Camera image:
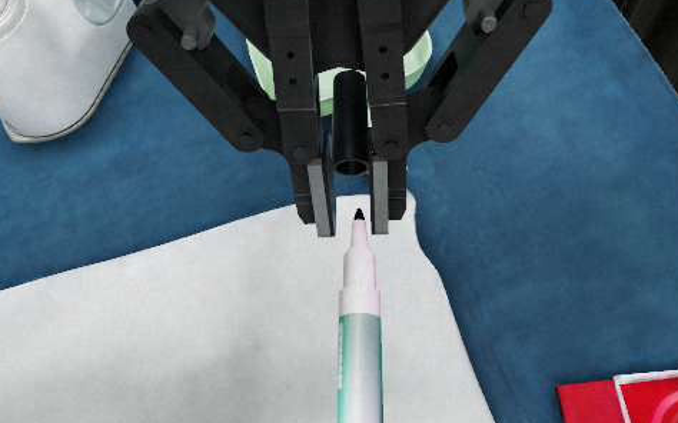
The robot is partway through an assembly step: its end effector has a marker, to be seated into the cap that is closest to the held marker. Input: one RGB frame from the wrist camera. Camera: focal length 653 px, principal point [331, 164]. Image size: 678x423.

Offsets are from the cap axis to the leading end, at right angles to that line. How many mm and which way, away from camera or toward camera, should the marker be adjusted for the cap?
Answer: 2.7 mm away from the camera.

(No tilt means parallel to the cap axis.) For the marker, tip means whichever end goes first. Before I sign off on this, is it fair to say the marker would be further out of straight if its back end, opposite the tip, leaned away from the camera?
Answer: No

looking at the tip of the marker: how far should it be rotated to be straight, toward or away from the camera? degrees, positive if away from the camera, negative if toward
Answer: -5.8°

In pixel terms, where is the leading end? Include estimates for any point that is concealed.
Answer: [359, 208]

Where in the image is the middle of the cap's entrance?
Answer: [351, 168]

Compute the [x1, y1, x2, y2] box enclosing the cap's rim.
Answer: [335, 161, 366, 174]

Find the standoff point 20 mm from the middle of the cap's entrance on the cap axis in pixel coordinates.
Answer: [352, 214]

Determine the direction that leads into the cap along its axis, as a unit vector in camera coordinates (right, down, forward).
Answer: [-0.01, -0.89, 0.45]

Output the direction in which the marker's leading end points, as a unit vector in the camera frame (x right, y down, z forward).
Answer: [0.02, -0.84, 0.54]

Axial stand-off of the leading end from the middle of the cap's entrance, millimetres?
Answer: 19.0 mm

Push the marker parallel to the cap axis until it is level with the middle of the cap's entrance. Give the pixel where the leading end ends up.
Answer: [357, 164]

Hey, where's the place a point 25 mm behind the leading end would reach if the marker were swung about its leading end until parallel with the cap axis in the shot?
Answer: [360, 271]
